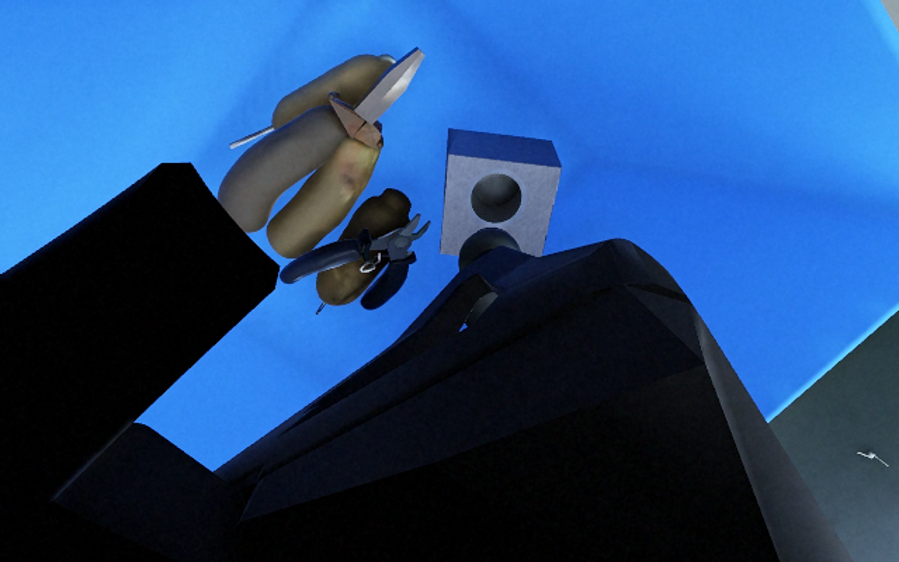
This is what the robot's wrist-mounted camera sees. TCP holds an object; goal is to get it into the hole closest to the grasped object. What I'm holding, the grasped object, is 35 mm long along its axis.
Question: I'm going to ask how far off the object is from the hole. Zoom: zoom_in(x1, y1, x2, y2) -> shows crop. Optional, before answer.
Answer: zoom_in(380, 120, 620, 360)
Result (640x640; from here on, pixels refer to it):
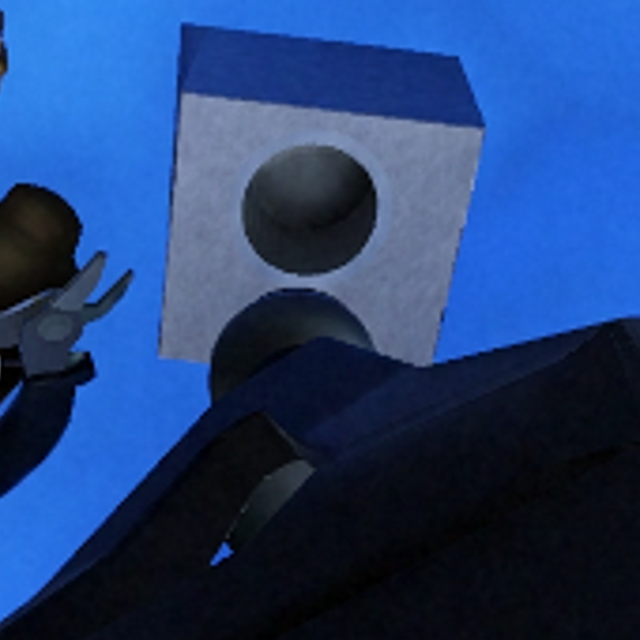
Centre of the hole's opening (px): [309, 211]
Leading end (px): [297, 342]
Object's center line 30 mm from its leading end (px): [285, 480]
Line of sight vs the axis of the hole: 20 degrees
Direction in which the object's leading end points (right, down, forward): [0.12, -0.50, 0.86]
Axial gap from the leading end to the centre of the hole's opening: 52.6 mm
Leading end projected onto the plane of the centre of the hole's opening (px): [306, 191]

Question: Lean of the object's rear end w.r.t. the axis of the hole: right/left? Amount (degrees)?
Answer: Left, 1 degree

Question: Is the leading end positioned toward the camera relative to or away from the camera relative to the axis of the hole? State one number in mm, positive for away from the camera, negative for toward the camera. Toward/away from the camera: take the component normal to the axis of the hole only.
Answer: -3.2

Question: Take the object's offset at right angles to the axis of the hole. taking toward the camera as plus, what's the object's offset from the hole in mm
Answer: +3.2 mm
